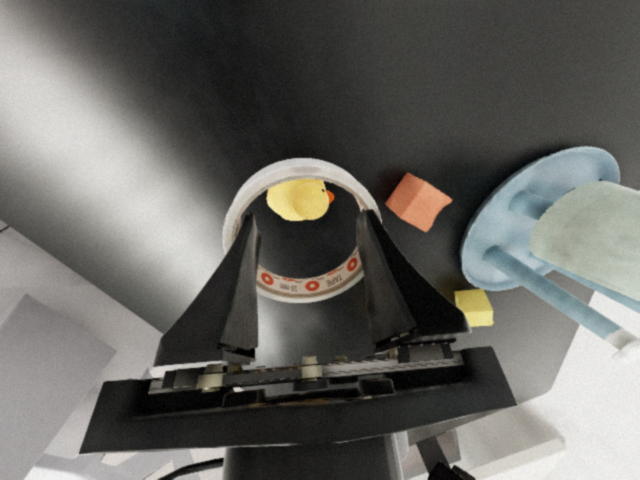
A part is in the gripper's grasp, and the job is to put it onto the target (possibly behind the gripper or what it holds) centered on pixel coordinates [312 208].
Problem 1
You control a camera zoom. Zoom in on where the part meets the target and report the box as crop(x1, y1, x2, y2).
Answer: crop(130, 130, 380, 380)
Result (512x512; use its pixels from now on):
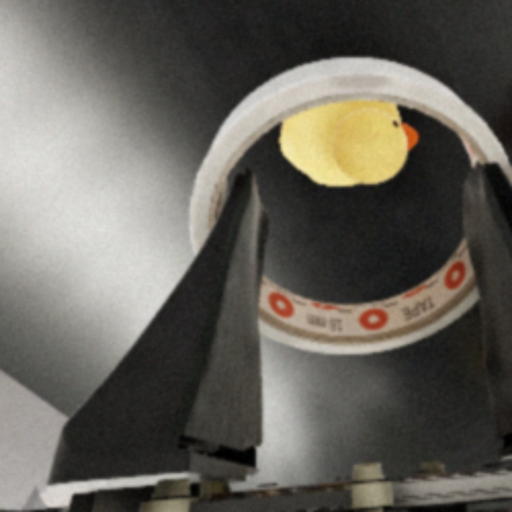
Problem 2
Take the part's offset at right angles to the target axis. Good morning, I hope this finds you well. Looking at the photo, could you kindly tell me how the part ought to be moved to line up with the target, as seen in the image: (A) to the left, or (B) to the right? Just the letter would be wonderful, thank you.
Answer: B
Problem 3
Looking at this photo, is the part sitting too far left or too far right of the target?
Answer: It's sitting too far left.
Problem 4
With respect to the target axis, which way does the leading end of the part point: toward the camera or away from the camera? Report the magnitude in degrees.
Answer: toward, 0.4°
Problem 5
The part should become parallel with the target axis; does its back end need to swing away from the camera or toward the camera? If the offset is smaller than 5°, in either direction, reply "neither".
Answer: neither
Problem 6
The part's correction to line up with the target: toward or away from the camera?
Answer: Toward
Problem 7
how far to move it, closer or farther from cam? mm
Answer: closer, 3.0 mm
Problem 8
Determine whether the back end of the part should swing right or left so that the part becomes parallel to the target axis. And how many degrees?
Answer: right, 0.7°
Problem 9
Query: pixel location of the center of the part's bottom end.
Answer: [356, 208]
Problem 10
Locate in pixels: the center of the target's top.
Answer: [374, 159]
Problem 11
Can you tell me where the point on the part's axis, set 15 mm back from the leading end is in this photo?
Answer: [361, 234]
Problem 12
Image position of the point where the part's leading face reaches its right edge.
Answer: [495, 169]
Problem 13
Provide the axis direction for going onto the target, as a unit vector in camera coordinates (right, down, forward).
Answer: [-0.17, -0.50, 0.85]
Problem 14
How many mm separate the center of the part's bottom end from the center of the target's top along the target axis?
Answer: 25.3 mm
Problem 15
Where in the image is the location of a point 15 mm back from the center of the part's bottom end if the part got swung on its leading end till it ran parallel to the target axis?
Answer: [362, 233]
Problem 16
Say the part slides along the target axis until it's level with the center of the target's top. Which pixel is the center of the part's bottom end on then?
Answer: [349, 175]
